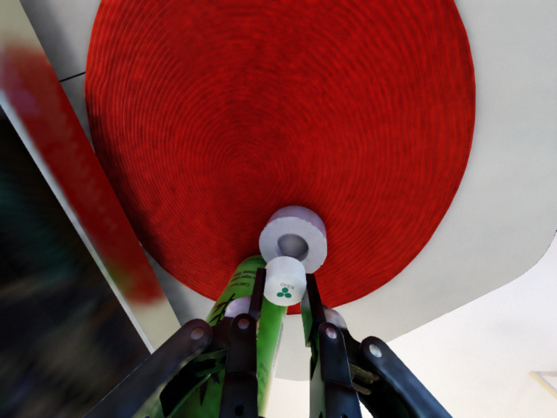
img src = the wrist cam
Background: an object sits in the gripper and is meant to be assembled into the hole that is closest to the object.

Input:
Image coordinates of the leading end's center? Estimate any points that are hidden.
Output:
(284, 271)
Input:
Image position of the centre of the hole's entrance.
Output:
(291, 248)
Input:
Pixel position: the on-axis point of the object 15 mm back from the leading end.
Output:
(284, 288)
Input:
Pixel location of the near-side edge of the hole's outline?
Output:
(295, 234)
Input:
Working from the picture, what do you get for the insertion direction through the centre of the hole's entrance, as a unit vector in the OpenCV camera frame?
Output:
[0.21, -0.34, 0.92]
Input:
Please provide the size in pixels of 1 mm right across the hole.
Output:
1.1
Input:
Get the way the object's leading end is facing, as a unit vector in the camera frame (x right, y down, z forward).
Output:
[0.03, -0.40, 0.91]
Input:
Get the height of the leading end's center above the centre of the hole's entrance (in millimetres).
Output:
34 mm
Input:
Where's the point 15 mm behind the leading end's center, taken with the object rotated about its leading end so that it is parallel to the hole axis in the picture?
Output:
(280, 286)
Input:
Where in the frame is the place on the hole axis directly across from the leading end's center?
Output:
(285, 273)
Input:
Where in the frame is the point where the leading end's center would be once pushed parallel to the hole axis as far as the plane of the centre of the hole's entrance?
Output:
(291, 247)
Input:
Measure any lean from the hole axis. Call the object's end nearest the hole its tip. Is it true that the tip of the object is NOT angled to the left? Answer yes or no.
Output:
no
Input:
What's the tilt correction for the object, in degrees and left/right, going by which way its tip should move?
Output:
11° right
